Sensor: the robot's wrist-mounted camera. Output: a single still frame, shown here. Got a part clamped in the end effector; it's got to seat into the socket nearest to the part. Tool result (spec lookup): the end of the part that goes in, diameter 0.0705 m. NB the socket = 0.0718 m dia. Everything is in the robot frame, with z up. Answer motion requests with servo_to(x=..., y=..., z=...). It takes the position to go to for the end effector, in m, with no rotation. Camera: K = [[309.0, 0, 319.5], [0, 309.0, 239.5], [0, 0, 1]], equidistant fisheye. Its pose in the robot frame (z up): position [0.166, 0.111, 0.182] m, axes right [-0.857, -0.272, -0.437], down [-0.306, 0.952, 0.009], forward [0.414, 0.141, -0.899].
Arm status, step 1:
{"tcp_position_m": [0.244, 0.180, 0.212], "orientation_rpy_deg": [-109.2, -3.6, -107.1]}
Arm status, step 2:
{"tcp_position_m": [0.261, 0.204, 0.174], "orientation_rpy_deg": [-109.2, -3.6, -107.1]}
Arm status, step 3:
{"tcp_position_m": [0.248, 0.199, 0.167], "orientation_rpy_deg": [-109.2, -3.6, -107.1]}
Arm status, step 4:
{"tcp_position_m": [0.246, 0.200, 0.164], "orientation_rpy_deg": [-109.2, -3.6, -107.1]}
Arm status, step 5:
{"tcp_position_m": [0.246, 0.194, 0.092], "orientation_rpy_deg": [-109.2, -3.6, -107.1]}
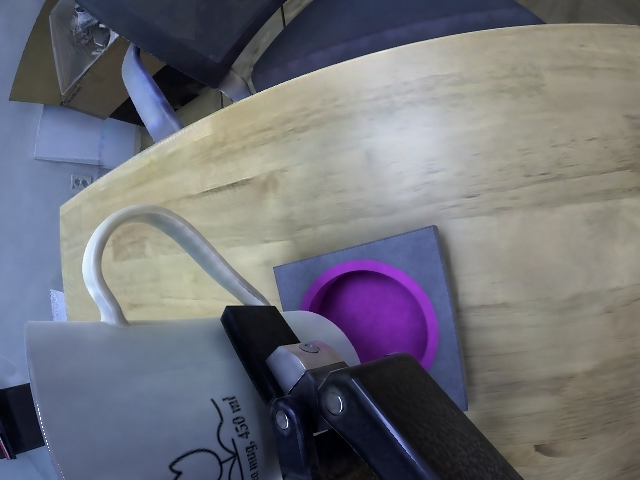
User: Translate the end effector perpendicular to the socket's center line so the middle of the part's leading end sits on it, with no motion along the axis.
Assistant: servo_to(x=0.230, y=0.170, z=0.092)
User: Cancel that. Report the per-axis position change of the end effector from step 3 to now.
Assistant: [-0.002, -0.005, -0.075]
